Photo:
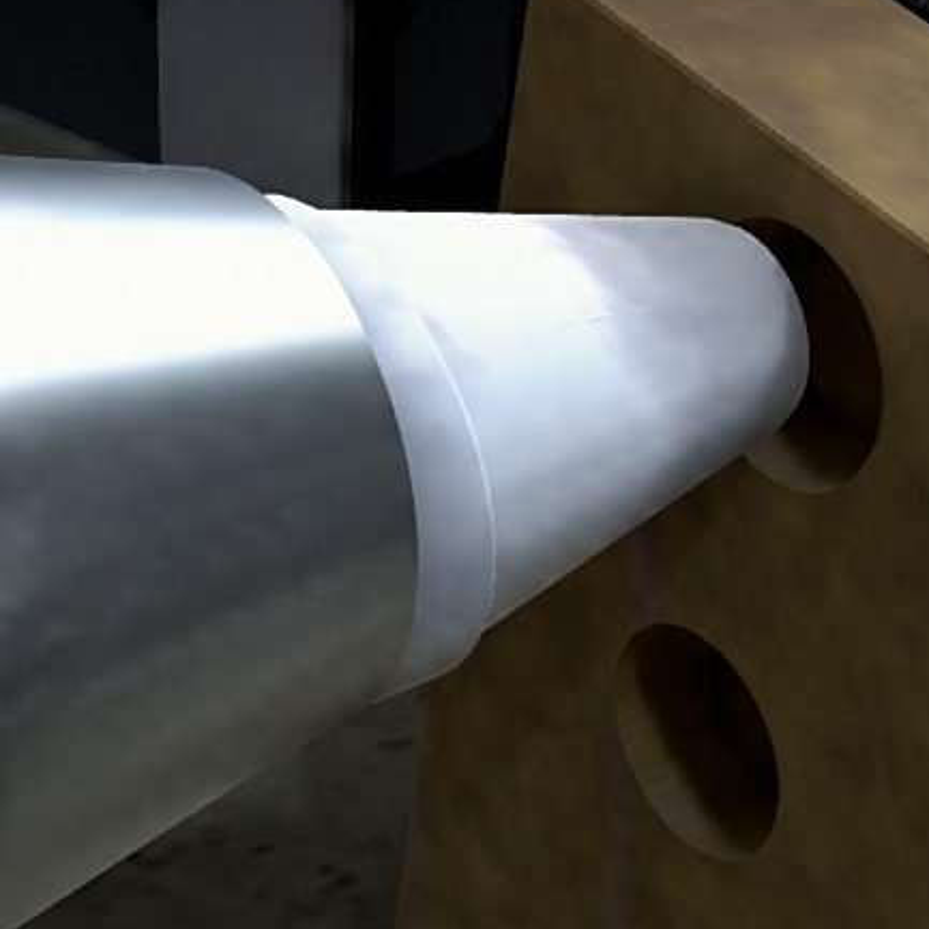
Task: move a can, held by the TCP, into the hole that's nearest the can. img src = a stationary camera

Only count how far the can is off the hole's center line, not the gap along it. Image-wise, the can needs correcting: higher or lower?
Lower
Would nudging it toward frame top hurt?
Yes
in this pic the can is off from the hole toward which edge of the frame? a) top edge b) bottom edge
a
